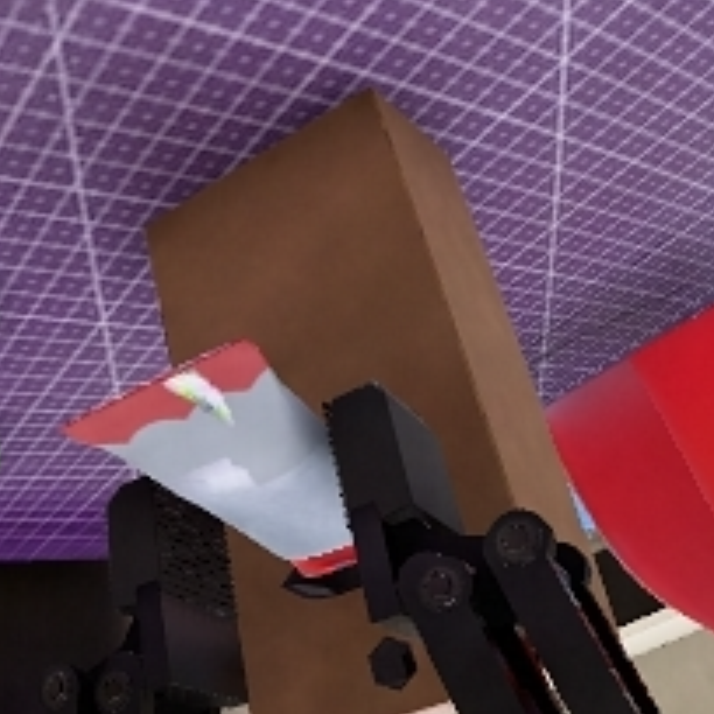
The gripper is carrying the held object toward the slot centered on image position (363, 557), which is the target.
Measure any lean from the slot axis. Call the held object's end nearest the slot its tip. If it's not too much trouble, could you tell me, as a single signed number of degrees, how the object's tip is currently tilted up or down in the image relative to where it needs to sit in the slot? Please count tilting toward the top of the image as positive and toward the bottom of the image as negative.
-13°

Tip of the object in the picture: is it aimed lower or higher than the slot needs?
lower

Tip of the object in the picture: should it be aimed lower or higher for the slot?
higher

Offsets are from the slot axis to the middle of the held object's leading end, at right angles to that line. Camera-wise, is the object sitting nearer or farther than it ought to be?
nearer

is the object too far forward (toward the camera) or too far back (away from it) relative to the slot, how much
too far forward, 7.5 mm

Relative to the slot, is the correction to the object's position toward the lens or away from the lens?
Away from the lens

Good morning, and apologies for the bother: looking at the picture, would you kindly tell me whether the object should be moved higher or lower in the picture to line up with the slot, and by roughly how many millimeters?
Lower, by 1.4 mm

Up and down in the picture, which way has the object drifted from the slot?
Up

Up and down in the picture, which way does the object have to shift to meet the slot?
Down
